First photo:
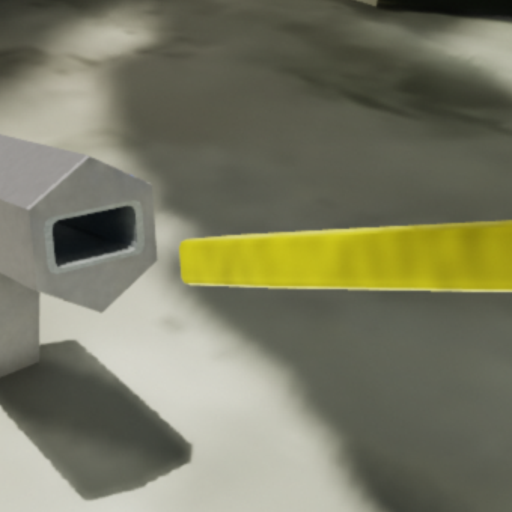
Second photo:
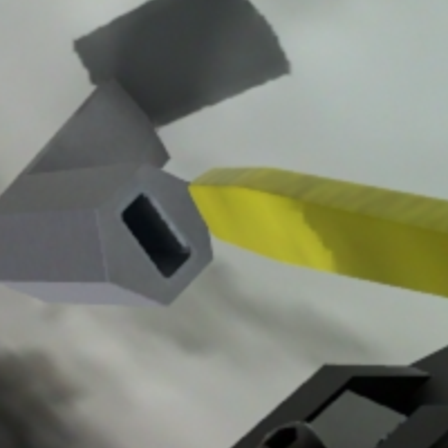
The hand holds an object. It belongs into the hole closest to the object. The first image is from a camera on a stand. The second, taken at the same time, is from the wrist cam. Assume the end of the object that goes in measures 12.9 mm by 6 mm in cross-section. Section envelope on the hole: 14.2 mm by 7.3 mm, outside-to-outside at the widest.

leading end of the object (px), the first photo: (207, 259)
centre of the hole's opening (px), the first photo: (96, 236)
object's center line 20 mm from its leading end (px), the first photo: (302, 257)
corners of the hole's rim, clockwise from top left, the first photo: (51, 221), (134, 204), (138, 250), (56, 269)
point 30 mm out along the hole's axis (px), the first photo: (212, 280)
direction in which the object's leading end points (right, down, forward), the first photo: [-0.50, 0.05, 0.86]
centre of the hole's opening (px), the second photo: (156, 234)
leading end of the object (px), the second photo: (213, 202)
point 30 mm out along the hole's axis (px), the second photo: (266, 230)
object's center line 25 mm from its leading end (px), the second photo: (290, 218)
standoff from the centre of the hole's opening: 21.0 mm
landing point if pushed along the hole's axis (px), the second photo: (139, 207)
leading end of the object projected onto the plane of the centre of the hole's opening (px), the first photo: (127, 231)
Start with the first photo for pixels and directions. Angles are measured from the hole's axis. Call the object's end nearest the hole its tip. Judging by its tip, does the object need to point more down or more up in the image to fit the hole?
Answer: up
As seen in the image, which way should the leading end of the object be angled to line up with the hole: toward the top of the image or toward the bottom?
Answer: top
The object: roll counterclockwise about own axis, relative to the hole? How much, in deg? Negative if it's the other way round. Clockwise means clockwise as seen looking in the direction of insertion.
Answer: -7
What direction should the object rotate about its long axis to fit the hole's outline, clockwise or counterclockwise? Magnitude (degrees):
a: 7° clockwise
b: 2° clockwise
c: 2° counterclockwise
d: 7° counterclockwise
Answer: d
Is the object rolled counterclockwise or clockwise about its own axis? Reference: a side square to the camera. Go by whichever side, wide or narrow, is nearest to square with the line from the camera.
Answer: counterclockwise
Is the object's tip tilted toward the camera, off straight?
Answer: No.
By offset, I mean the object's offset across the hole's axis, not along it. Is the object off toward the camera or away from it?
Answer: away
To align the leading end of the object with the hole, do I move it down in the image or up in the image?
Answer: down
